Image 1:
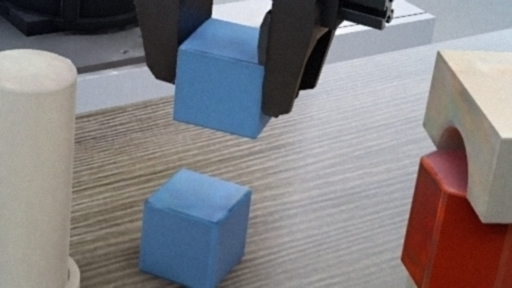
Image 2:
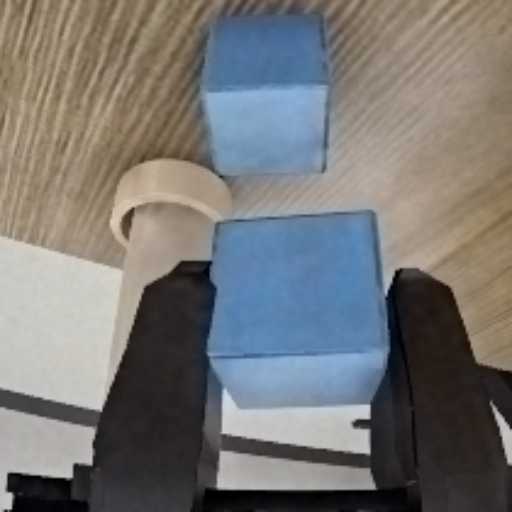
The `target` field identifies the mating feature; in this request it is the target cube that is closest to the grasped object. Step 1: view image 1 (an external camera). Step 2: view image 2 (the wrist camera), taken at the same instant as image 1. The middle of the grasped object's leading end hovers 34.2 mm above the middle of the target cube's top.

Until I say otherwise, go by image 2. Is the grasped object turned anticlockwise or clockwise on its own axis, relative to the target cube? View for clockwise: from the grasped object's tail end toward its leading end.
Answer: anticlockwise
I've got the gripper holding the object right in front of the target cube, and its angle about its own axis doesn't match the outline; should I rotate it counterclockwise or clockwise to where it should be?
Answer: Rotate it 5° clockwise.
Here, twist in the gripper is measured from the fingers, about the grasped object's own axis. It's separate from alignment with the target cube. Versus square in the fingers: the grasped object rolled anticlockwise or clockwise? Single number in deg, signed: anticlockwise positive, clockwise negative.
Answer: 7
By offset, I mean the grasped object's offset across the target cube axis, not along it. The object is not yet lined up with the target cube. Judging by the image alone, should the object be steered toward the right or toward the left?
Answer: Toward the left
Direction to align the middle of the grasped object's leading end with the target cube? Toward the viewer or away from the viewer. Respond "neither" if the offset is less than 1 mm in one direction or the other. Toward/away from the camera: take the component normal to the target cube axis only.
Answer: neither
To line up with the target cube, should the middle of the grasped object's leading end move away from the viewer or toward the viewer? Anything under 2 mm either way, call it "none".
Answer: none
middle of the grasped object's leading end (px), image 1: [227, 113]
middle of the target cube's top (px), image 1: [199, 194]
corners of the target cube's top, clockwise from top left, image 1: [142, 201], [181, 165], [253, 188], [218, 225]
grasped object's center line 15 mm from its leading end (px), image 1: [232, 72]
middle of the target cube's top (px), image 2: [268, 135]
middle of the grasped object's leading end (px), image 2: [301, 256]
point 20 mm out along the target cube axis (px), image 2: [266, 201]
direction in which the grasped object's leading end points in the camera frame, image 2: [0.02, -0.86, 0.51]
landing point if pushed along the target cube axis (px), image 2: [299, 133]
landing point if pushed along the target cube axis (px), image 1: [218, 200]
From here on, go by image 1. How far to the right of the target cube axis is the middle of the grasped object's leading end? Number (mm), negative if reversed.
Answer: 6.9
